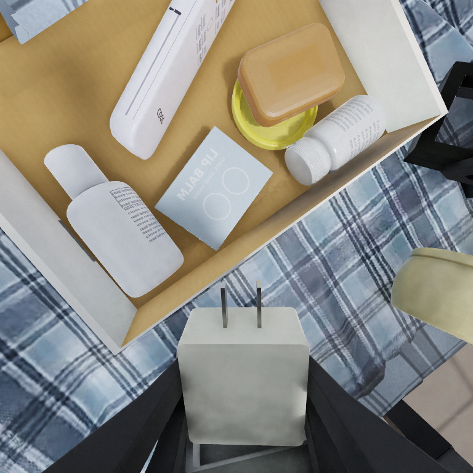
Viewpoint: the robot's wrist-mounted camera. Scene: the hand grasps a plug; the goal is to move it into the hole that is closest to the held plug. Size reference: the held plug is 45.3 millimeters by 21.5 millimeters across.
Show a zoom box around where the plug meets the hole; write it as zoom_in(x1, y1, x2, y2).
zoom_in(150, 213, 410, 473)
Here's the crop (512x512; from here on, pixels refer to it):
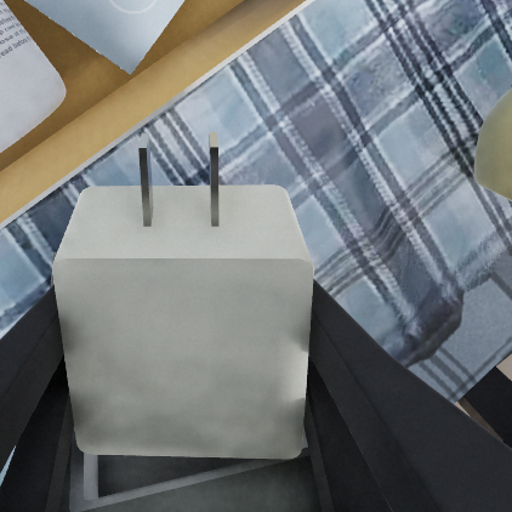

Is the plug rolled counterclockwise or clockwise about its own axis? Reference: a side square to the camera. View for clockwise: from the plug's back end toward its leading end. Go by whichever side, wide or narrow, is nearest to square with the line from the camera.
Clockwise

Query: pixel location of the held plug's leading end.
(188,402)

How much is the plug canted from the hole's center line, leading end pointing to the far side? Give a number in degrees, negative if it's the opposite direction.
-8

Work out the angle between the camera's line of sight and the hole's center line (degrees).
26°

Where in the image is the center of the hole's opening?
(189,406)

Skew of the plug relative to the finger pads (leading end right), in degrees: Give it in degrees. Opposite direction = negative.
0

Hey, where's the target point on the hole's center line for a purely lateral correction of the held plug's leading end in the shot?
(189,400)

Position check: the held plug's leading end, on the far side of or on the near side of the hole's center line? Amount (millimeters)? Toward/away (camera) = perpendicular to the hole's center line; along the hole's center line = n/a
Near side, 0.3 mm

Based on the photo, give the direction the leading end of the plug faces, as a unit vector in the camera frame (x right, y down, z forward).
[0.04, 0.96, 0.28]

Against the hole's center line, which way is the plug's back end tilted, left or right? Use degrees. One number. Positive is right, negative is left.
2

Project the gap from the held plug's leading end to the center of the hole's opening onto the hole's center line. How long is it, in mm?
2.2 mm

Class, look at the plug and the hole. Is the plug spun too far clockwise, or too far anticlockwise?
clockwise

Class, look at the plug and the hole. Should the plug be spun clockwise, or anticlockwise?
anticlockwise

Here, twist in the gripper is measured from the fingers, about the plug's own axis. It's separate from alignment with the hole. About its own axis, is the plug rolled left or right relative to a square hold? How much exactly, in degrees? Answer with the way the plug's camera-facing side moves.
Left, 1°

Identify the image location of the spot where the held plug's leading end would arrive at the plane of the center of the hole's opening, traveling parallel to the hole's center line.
(188,407)
